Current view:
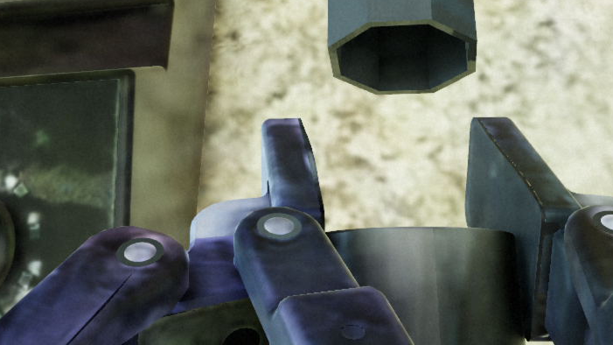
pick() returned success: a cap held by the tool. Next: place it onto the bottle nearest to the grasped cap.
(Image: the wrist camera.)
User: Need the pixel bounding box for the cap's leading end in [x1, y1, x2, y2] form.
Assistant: [308, 226, 515, 245]

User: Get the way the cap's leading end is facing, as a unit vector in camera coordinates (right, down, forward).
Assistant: [0.01, -0.95, 0.31]

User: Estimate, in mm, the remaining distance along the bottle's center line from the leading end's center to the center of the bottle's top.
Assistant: 31.0 mm

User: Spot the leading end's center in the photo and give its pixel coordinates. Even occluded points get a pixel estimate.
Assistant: [409, 236]

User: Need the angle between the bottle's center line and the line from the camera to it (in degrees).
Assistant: 59°

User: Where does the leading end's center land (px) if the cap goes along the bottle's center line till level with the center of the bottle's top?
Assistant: [402, 69]

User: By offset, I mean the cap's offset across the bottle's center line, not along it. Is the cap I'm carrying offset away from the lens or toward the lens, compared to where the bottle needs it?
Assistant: It's offset away from the lens.

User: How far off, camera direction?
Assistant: 3.3 mm too far from the camera.

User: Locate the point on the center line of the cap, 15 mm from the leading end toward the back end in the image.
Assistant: [415, 335]

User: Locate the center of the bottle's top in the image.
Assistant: [401, 59]

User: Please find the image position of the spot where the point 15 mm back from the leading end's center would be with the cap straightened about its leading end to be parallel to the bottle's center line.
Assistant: [413, 332]

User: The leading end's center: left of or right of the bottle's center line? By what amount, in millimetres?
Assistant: Right, 0.1 mm

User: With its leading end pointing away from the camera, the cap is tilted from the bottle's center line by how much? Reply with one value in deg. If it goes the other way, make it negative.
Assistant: -15

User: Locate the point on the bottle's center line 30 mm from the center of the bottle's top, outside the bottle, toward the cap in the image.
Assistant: [408, 223]

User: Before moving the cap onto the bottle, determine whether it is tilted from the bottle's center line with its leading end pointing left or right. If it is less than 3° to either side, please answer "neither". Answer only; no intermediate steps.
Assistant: neither

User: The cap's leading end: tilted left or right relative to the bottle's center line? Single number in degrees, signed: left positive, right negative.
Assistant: 1
